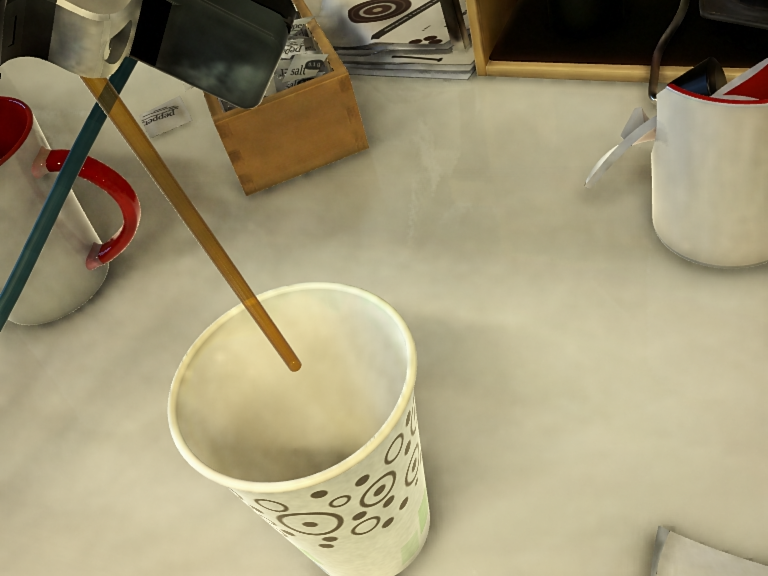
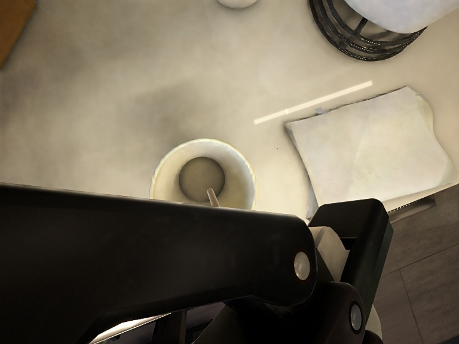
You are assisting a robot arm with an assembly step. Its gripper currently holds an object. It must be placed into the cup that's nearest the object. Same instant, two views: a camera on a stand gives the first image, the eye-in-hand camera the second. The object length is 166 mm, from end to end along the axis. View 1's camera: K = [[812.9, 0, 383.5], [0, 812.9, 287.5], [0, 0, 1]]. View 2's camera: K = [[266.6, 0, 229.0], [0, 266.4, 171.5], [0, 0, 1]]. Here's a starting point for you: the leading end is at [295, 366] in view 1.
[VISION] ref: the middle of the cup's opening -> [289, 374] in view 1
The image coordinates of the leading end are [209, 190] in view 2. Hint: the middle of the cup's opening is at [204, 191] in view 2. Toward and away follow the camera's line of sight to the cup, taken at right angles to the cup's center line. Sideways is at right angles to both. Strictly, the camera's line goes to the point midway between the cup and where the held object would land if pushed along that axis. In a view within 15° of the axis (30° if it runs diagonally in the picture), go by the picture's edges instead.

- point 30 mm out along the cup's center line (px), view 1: [262, 320]
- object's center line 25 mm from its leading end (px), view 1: [268, 328]
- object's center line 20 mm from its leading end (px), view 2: [212, 197]
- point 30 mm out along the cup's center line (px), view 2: [205, 197]
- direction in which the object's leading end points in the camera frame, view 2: [-0.16, -0.17, 0.97]
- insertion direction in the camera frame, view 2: [-0.12, -0.05, 0.99]
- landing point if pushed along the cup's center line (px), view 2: [209, 189]
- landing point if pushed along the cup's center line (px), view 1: [300, 376]
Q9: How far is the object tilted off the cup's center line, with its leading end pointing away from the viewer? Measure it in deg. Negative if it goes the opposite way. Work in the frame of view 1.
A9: +5
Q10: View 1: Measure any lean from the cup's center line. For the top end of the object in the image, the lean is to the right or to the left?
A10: left
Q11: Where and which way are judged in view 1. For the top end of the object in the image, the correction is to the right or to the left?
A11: right
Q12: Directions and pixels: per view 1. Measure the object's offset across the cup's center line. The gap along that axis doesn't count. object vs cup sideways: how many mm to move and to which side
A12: 3.0 mm, left
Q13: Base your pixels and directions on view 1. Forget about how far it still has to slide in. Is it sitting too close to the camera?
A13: Yes
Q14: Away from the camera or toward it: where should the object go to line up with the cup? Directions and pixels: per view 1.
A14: Away from it
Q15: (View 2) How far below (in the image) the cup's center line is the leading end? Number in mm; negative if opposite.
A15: -1.5
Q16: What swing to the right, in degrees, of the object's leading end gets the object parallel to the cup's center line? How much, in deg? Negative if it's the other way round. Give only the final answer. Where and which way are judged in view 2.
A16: +2
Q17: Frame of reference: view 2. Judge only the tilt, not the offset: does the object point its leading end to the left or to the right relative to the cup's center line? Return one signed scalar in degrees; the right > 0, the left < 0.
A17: -2
